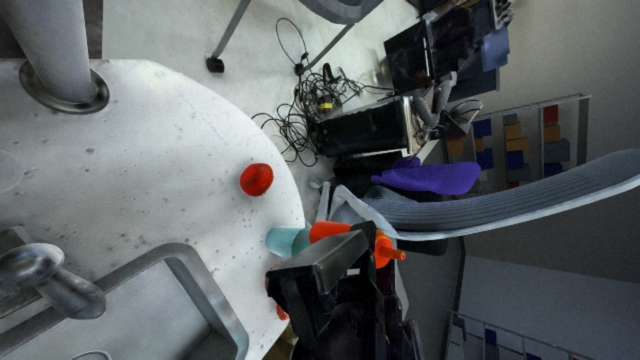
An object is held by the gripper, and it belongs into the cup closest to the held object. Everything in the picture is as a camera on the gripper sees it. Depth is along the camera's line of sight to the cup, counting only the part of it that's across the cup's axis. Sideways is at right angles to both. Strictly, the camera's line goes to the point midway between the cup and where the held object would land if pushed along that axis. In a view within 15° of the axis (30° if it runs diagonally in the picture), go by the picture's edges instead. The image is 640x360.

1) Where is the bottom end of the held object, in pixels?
(320, 234)
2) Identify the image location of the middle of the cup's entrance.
(305, 246)
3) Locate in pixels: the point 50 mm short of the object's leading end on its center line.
(346, 245)
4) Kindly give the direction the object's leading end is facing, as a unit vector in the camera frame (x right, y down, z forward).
[-0.51, 0.02, 0.86]
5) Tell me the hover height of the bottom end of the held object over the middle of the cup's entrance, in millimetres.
24.4 mm
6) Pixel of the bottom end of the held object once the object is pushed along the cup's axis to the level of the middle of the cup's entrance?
(307, 231)
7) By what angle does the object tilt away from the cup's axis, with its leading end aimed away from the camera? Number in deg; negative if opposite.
15
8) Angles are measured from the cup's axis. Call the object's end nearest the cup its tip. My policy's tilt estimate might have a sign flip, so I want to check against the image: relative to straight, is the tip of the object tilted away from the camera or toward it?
The tip is tilted away from the camera.
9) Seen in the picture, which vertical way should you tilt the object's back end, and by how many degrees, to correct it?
Up, 8°
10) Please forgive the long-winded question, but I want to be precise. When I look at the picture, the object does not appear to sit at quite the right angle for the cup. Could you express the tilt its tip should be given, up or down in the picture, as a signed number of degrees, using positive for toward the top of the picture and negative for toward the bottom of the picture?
-8°
